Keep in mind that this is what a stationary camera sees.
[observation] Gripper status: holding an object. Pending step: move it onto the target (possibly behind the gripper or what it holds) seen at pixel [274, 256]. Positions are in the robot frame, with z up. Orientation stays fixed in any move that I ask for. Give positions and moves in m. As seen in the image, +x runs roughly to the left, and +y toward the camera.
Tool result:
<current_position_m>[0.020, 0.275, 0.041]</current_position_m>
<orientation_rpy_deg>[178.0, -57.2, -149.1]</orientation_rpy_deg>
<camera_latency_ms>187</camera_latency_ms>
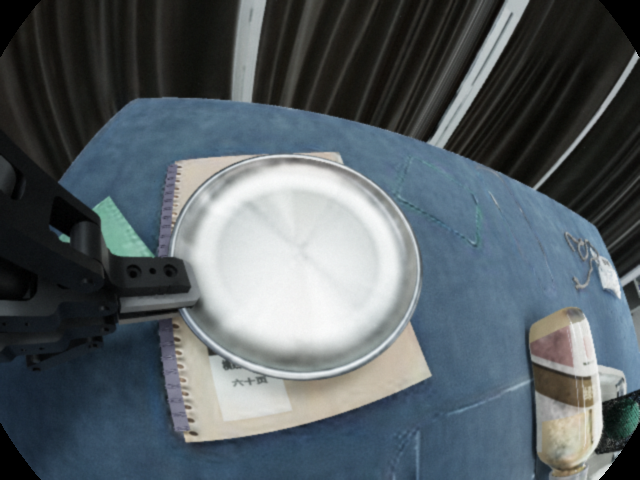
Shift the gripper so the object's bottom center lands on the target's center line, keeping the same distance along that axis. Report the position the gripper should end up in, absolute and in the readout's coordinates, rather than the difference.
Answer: [0.033, 0.269, 0.041]
